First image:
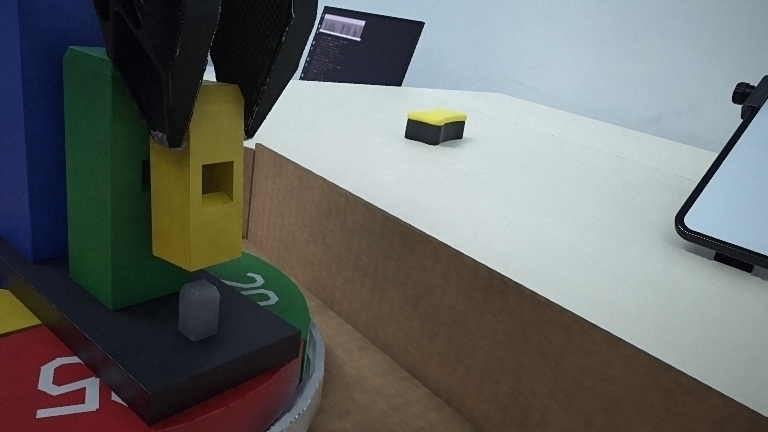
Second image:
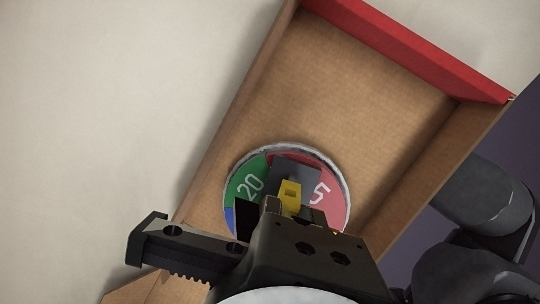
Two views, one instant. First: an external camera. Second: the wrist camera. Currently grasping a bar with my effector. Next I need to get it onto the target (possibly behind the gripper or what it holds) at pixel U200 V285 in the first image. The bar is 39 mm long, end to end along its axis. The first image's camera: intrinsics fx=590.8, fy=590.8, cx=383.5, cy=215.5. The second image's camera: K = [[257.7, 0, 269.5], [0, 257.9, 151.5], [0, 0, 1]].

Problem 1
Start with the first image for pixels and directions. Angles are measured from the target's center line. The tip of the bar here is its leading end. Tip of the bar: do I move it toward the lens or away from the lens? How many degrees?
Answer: Away from the lens, 4°
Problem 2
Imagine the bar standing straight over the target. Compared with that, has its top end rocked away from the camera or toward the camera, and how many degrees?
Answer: Away from the camera, 4 degrees.
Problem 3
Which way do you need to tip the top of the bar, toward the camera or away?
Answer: toward
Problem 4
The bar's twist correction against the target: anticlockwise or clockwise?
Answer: The twist correction is clockwise.
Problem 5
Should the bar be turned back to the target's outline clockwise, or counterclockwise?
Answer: clockwise
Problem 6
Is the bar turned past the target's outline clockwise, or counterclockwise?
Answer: counterclockwise
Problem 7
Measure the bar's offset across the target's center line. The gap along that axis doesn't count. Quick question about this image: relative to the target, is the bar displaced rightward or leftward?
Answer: It's displaced leftward.
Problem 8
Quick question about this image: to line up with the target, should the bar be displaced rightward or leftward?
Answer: It should be displaced rightward.
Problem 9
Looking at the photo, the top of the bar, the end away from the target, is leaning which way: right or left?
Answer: left
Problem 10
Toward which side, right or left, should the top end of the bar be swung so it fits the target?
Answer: right
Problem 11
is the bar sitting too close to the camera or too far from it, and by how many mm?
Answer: too far from the camera, 3 mm
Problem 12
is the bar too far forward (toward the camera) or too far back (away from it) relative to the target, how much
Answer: too far back, 3 mm
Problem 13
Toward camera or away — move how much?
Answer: 3 mm toward the camera.
